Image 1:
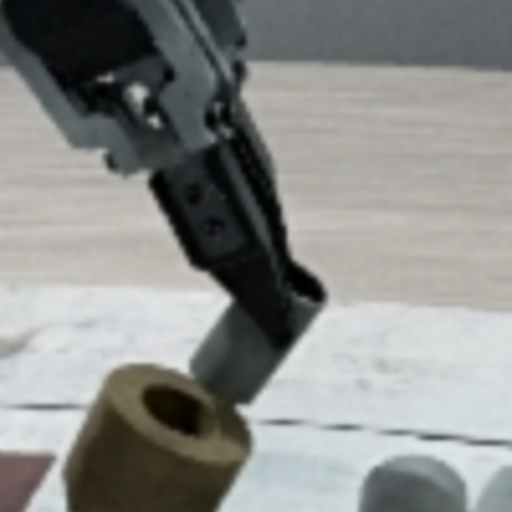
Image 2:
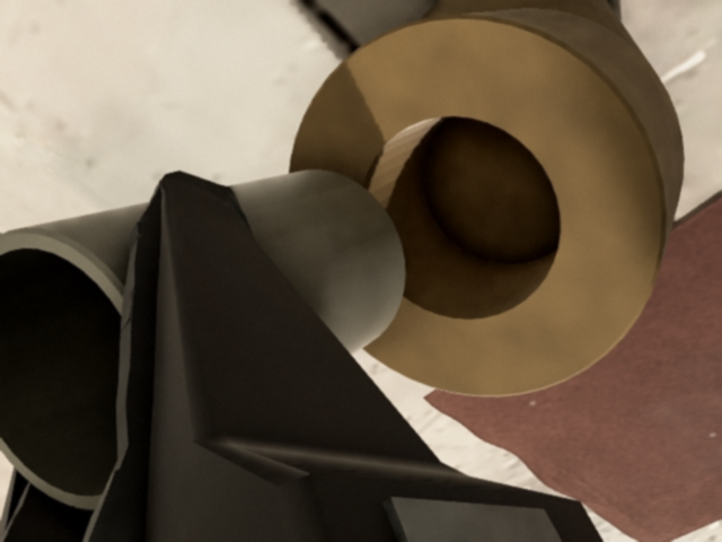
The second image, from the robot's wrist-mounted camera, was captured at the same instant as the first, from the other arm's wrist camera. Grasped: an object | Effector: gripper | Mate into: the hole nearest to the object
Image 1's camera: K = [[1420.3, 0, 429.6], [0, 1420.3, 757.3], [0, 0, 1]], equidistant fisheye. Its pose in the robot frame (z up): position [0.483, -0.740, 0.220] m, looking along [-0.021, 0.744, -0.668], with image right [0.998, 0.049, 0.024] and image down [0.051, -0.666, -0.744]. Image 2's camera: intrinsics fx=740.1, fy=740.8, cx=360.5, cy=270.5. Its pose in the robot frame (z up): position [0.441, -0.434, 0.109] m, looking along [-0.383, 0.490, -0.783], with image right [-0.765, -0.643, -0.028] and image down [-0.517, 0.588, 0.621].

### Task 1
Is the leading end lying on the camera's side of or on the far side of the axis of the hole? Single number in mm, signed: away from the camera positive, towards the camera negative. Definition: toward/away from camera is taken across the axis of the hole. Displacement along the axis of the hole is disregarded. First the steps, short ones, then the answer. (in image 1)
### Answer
Image 1: leading end at (221, 381), hole at (180, 411)
Image 2: leading end at (322, 262), hole at (454, 222)
Let g be the gap along the axis, d the offset away from image 1's camera, and s the offset to the right in image 1
s ≈ 5.8 mm
In image 1 it looks 12.6 mm out along the axis: 0.89 g + 0.46 d = 12.6
In image 2 it looks 14.7 mm out along the axis: 0.41 g + 0.91 d - 0.03 s = 14.7
Solving: g = 7.4 mm, d = 13.0 mm
So: 13.0
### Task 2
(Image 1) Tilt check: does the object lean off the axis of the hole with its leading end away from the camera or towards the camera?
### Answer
away
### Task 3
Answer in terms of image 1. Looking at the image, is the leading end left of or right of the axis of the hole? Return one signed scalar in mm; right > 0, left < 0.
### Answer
5.8
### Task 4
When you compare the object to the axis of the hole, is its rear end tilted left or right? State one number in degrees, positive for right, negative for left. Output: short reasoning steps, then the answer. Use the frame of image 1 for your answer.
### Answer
Leading end at (221, 381)
30 mm back along its center line: (279, 301)
If it were straight, that would be at (270, 294)
The difference has a component of 11.1 px right
At about 3.7 px/mm, that's 11.1 / 3.7 = 3.0 mm
Its rear end leans asin(3.0 / 30) = 6° that way, so its leading end points left
So: 6
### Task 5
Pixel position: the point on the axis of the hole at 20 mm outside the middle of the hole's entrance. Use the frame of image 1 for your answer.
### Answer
(212, 352)
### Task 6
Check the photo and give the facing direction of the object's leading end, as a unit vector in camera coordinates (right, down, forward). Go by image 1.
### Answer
[-0.59, 0.59, 0.55]
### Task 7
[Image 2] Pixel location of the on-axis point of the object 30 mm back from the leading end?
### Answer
(132, 341)
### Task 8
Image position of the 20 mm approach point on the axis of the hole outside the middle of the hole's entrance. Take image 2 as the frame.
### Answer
(384, 279)
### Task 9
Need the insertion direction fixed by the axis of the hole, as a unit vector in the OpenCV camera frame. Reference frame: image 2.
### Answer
[0.43, -0.32, 0.84]
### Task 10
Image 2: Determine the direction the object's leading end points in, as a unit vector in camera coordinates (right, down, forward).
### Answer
[0.47, -0.22, 0.85]
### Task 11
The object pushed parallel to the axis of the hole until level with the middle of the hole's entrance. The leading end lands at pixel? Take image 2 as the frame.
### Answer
(350, 243)
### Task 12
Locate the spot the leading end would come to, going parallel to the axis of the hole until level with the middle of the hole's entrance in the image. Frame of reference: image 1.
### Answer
(209, 402)
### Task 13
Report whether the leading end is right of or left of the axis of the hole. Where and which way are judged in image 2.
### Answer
left
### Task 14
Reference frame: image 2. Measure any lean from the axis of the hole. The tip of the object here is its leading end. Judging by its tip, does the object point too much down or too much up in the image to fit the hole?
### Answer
down
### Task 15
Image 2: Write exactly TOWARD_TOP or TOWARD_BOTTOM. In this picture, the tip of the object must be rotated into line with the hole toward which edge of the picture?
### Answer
TOWARD_TOP
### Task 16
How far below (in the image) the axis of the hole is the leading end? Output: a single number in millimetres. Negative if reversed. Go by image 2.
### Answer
4.5
